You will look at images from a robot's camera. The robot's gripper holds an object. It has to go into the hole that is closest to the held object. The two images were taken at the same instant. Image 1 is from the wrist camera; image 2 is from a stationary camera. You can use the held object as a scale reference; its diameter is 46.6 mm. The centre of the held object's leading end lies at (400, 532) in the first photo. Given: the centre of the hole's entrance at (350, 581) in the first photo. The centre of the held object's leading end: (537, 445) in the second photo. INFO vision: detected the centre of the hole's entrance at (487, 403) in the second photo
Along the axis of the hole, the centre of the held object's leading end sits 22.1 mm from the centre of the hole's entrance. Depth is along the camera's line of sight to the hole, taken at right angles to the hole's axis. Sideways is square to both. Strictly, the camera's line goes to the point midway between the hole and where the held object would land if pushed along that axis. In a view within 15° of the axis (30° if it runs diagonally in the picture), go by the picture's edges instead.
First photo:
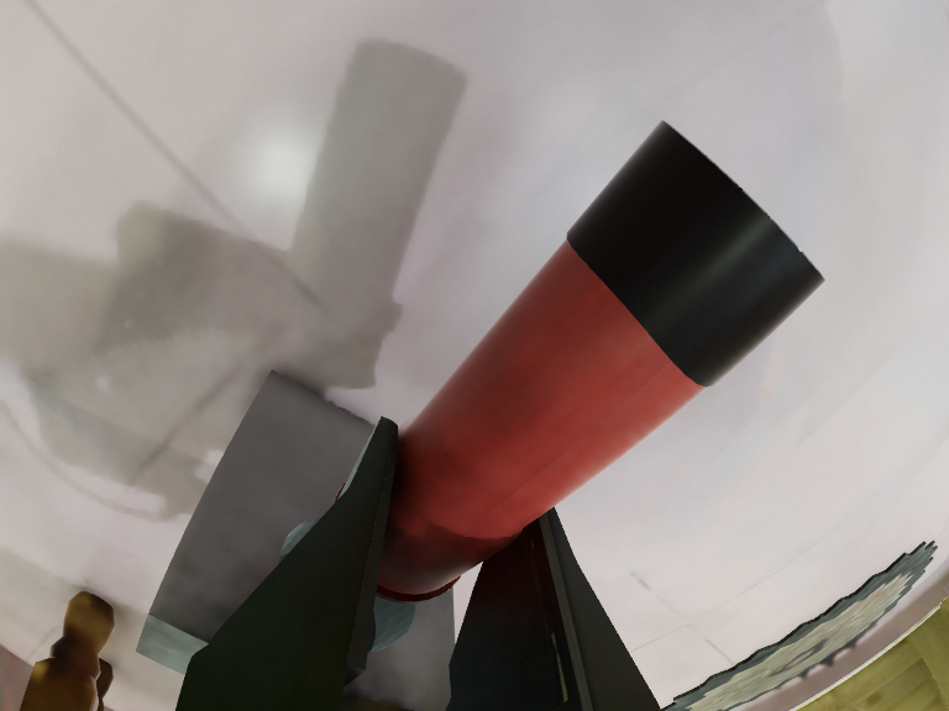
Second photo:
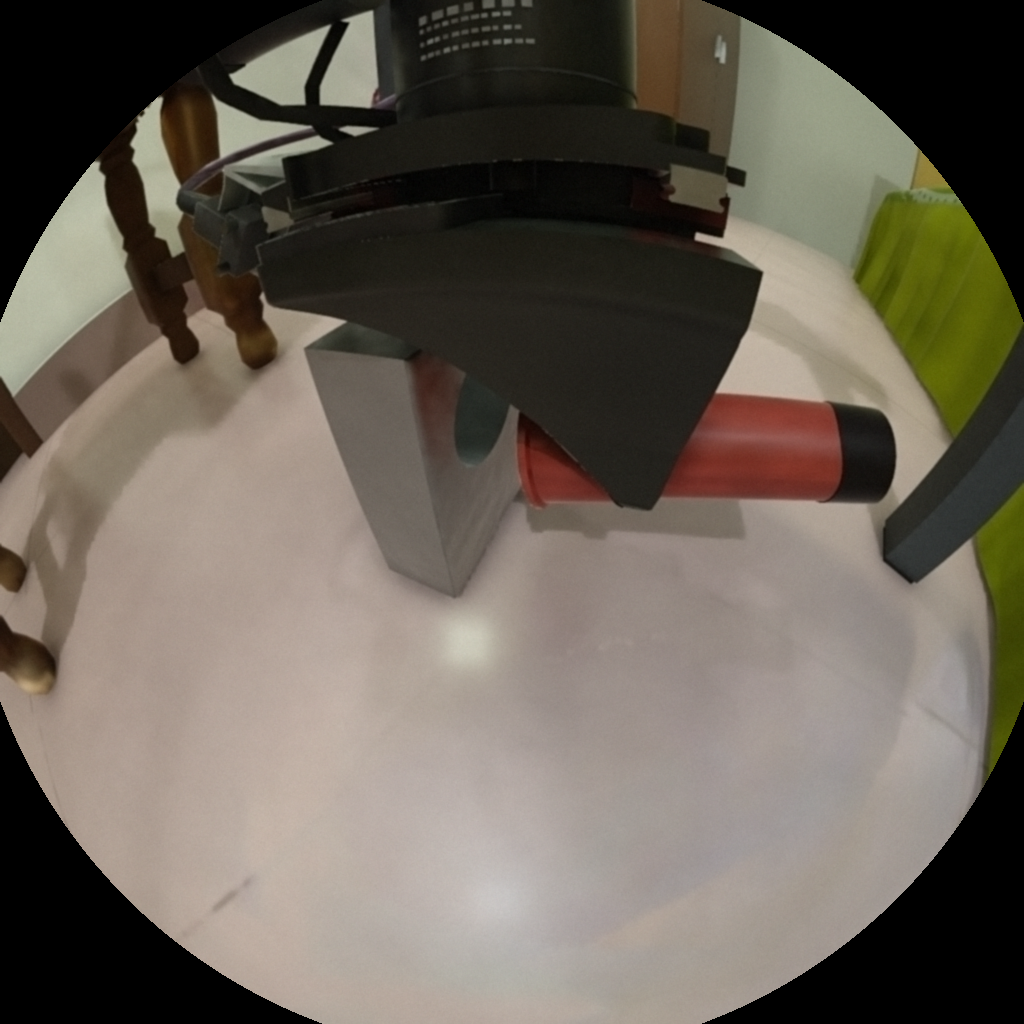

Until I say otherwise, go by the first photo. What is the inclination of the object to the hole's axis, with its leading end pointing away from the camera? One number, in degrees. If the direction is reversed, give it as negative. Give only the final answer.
17

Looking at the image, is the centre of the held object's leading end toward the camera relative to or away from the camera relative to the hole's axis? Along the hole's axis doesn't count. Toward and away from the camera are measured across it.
Away

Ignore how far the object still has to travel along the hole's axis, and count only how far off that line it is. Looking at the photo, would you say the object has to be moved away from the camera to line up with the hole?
No
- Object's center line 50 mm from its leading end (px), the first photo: (483, 459)
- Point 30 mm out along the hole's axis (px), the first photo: (399, 537)
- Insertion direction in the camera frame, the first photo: [-0.62, 0.71, 0.34]
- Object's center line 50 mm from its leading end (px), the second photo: (676, 445)
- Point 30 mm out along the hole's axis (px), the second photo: (563, 423)
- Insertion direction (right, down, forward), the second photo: [-0.92, -0.31, 0.25]
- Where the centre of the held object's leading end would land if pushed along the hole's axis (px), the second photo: (483, 430)
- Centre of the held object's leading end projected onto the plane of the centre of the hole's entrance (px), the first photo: (366, 564)

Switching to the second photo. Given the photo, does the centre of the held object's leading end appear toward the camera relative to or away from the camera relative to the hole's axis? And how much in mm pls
Away, 2 mm

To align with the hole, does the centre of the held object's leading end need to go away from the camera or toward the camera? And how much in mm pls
Toward, 2 mm

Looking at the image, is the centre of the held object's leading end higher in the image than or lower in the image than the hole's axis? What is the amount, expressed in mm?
Lower, 10 mm

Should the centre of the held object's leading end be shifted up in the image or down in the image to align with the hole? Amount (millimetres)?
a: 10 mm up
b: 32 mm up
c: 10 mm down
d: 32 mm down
a
